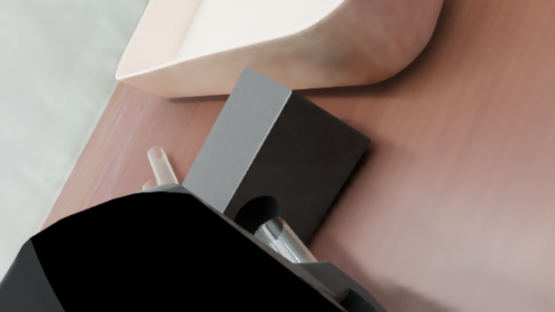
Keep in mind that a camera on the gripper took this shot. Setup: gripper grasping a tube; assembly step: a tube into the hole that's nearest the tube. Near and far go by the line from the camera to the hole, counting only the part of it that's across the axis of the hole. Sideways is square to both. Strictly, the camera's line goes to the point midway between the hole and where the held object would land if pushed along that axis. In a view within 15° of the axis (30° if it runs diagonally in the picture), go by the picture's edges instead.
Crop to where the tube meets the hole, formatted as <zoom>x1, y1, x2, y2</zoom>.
<zoom>200, 170, 320, 290</zoom>
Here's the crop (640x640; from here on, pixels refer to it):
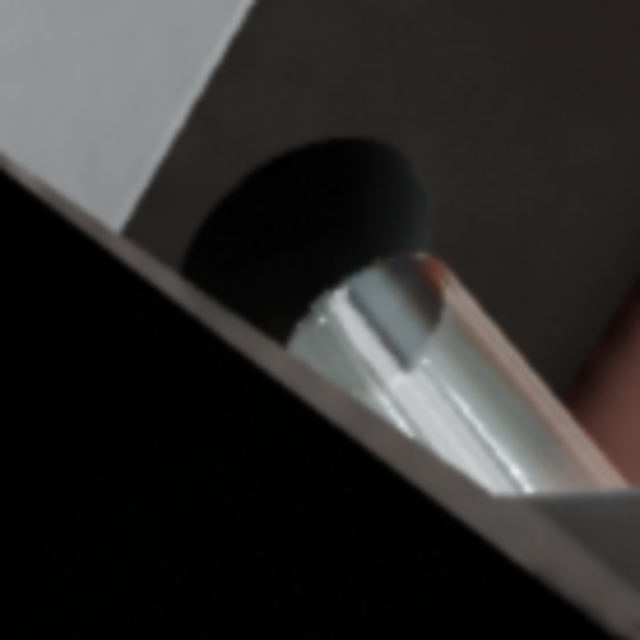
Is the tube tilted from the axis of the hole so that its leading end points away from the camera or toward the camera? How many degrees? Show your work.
Leading end at (368,330)
10 mm back along its center line: (460,450)
If it were straight, that would be at (450,438)
The difference has a component of 16.8 px away from the camera
At about 11.32 px/mm, that's 16.8 / 11.32 = 1.5 mm
Its rear end leans asin(1.5 / 10) = 9° that way, so its leading end points toward the camera
So: Toward, 9°
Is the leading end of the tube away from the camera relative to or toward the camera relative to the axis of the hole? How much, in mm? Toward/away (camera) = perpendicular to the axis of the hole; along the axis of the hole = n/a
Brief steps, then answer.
Leading end at (368,330), hole at (310,259)
Gap along the axis ≈ 2.2 mm
Pushed straight in, it lands at (351,308)
Its miss has a component of 64.1 px away from the camera
Scale that way ≈ 11.73 px/mm
Offset = 64.1 / 11.73 = 5.5 mm
So: Away, 5.5 mm
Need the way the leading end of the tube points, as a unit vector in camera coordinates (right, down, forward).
[-0.53, -0.51, 0.67]
